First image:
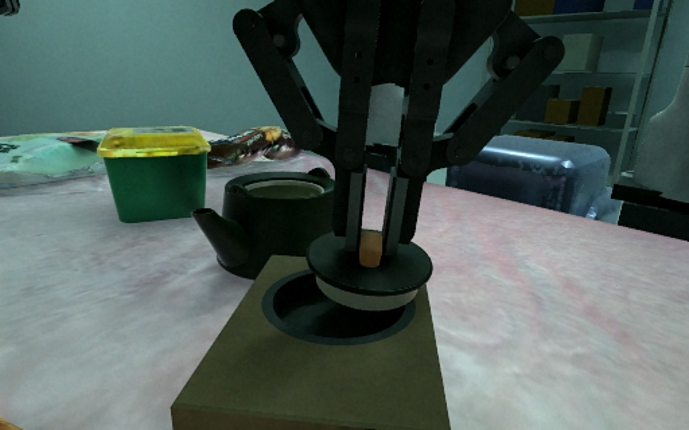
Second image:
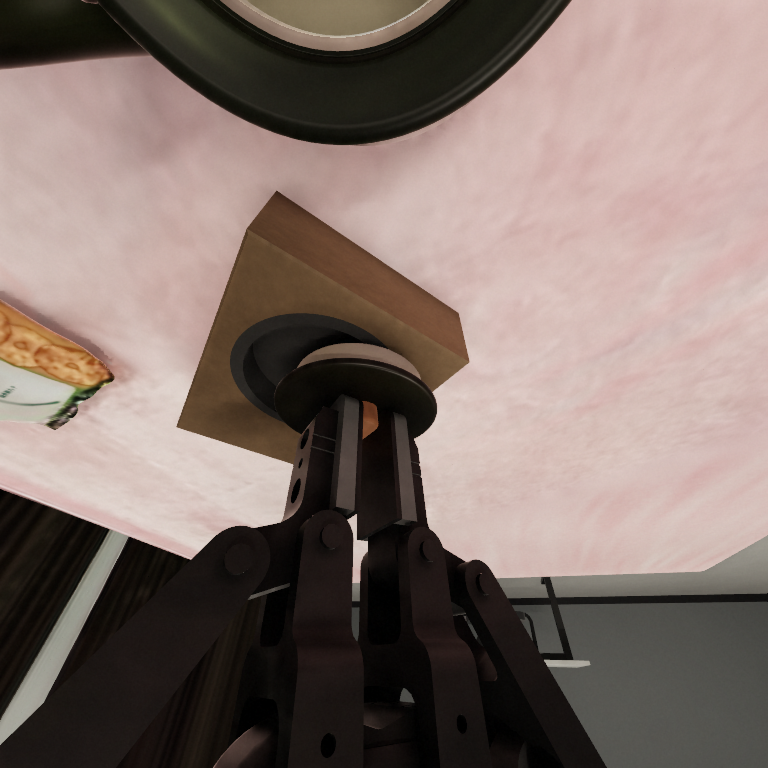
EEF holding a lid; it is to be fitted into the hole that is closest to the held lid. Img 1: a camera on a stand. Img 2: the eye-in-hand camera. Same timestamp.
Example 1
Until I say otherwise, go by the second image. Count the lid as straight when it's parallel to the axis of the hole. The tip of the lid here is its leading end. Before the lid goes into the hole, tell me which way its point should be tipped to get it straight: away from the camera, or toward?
Away
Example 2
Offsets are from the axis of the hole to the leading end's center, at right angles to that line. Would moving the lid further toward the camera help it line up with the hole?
No
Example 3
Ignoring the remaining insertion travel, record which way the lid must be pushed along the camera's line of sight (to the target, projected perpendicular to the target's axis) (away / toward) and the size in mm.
Away, 7.7 mm
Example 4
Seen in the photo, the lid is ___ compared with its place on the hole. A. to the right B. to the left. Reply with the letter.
A
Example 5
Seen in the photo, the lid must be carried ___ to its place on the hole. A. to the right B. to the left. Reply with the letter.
B
